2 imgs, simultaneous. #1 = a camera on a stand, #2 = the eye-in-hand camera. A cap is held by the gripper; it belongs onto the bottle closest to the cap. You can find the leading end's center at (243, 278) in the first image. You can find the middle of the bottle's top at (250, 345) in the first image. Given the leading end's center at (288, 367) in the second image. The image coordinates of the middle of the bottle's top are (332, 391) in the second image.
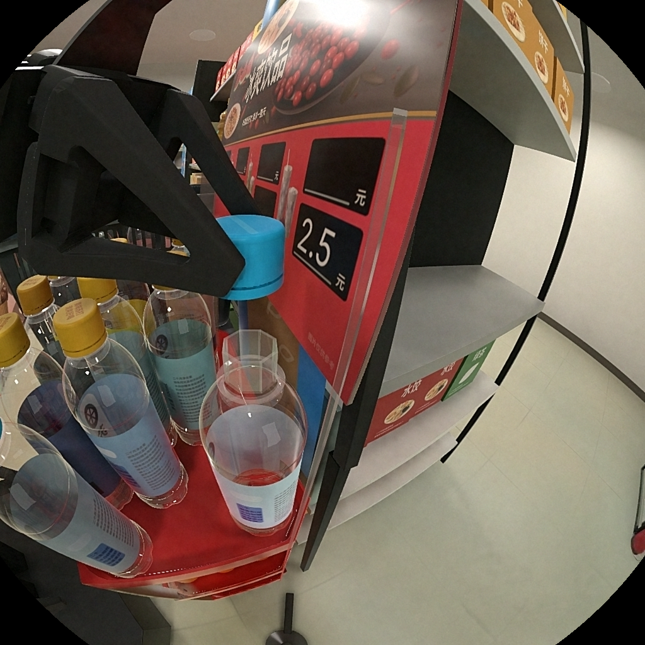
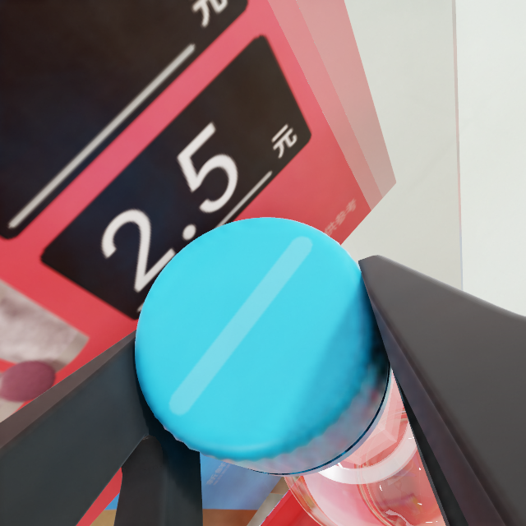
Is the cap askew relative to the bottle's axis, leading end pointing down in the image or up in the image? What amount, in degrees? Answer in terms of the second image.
Up, 1°
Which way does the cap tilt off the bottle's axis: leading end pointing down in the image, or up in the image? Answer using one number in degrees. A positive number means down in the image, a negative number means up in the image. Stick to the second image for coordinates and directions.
-1
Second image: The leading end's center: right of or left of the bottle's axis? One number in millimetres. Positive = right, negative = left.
0
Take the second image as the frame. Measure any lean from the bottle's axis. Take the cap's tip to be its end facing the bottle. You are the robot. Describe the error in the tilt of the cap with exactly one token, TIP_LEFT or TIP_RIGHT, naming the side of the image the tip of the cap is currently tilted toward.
TIP_LEFT
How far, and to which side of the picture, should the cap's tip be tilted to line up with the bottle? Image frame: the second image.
4° to the right
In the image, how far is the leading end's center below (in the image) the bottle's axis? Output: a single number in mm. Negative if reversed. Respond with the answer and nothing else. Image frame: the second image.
+3
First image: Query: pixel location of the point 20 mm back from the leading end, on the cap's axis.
(241, 225)
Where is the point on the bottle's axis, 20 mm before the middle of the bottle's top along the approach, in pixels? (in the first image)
(249, 302)
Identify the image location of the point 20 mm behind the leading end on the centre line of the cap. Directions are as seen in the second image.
(244, 323)
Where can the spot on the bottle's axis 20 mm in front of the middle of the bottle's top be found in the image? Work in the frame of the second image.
(304, 364)
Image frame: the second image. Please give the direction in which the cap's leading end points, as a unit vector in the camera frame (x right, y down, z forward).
[0.29, 0.43, 0.85]
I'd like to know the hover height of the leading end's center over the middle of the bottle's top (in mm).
29 mm
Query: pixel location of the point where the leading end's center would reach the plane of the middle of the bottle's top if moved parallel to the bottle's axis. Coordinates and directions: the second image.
(334, 406)
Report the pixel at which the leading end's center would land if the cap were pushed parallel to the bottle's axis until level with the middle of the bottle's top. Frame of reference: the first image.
(243, 343)
